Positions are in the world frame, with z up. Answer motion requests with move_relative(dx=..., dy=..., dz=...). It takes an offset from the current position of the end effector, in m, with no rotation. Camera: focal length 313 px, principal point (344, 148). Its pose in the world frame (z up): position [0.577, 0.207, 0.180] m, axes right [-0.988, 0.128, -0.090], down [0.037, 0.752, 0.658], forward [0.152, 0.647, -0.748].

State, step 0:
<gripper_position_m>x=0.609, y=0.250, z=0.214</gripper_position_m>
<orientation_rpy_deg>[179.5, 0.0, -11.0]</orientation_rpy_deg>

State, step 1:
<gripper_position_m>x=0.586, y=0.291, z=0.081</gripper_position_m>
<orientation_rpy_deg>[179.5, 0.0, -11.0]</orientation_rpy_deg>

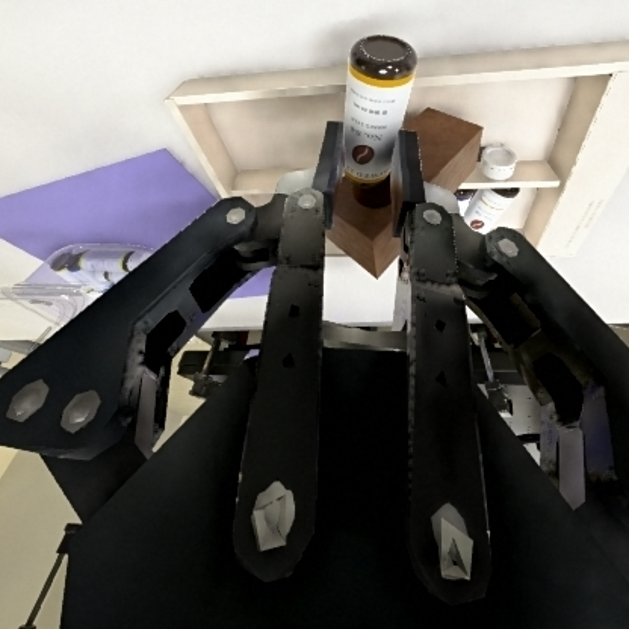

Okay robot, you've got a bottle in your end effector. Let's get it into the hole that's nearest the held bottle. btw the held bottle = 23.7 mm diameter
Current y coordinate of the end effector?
0.291 m
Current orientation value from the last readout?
[179.5, 0.0, -11.0]
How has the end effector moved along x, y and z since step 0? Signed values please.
x=-0.023, y=0.041, z=-0.133
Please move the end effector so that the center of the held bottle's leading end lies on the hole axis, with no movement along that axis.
move_relative(dx=-0.005, dy=0.000, dz=0.001)
